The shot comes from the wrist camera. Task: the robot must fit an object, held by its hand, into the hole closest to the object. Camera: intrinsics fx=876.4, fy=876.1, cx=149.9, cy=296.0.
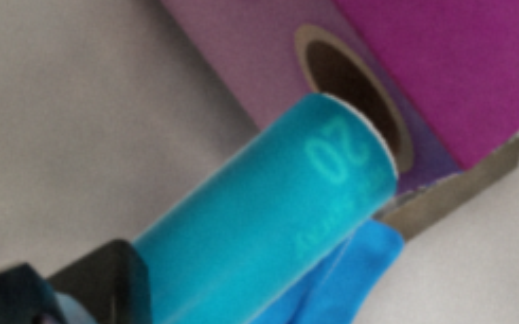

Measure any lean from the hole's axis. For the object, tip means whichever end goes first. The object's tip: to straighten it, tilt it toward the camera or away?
Toward, by 7°.
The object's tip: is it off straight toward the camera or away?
Away, by 7°.
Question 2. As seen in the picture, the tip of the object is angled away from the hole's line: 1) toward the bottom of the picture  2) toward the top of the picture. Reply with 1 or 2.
2
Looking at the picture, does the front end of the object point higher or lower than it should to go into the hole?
higher
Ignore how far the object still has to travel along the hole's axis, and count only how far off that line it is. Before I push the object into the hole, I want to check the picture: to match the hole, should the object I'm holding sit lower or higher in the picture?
higher
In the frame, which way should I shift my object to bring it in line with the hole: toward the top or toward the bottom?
top
